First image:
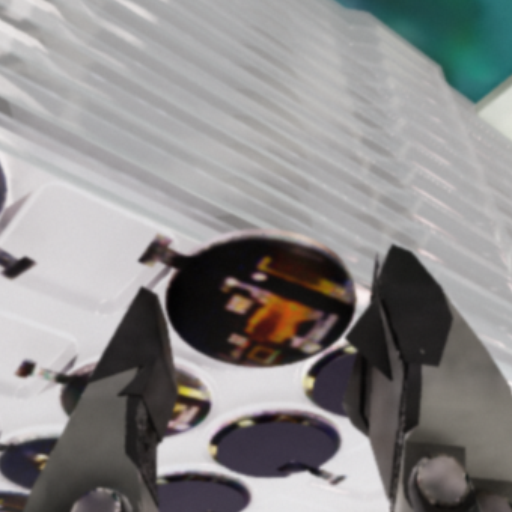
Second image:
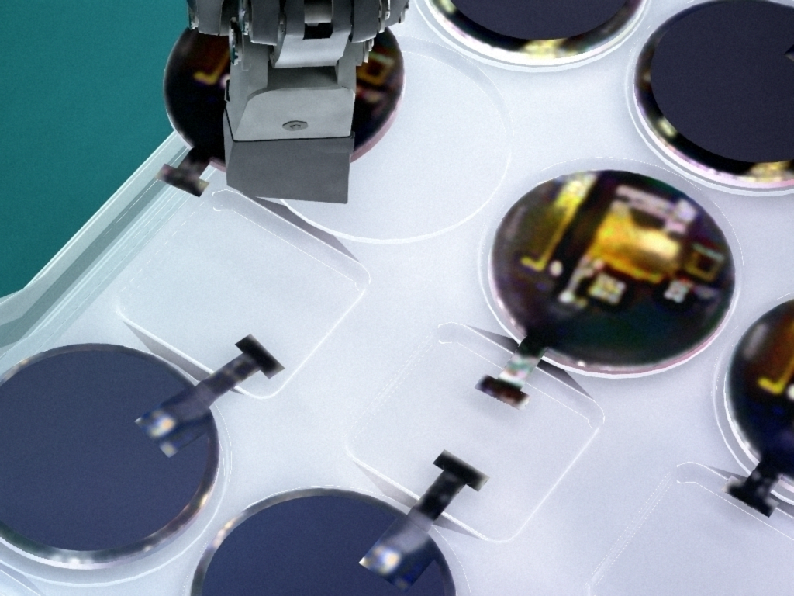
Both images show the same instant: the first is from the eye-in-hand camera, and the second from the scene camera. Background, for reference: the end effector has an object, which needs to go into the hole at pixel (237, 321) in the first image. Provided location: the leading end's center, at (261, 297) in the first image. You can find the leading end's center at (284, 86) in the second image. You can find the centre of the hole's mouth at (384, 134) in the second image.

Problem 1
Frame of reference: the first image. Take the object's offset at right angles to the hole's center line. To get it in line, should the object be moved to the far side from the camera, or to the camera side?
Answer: To the far side from the camera, 19.0 mm.
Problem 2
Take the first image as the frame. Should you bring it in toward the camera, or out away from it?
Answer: Out away from it
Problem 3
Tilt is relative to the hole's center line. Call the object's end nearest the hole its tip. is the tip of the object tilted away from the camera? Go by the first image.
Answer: yes
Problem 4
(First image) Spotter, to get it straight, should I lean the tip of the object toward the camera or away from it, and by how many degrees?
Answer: Toward the camera, 5°
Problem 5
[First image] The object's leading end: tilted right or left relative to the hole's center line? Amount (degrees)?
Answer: right, 1°
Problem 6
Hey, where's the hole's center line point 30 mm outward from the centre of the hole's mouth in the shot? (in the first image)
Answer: (233, 432)
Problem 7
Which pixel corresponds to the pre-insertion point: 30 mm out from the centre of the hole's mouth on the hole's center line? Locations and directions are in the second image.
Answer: (389, 32)
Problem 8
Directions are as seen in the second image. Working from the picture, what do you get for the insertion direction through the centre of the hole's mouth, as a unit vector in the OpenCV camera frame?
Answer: [-0.04, 0.58, 0.82]
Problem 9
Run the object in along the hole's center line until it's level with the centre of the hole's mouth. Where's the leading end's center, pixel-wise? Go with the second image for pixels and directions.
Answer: (284, 108)
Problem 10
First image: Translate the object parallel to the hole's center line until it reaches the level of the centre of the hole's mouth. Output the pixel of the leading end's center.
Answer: (261, 276)
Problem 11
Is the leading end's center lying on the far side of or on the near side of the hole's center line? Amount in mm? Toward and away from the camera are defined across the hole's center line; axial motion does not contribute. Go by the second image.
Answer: far side, 5.6 mm
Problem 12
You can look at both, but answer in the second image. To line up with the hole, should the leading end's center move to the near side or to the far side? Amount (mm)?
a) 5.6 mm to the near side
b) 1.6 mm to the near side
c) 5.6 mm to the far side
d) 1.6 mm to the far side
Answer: a
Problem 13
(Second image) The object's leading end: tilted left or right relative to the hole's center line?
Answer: right
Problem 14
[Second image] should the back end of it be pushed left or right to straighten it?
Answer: right
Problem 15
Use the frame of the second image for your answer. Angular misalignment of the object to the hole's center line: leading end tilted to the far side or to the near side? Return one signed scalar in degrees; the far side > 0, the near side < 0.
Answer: 1
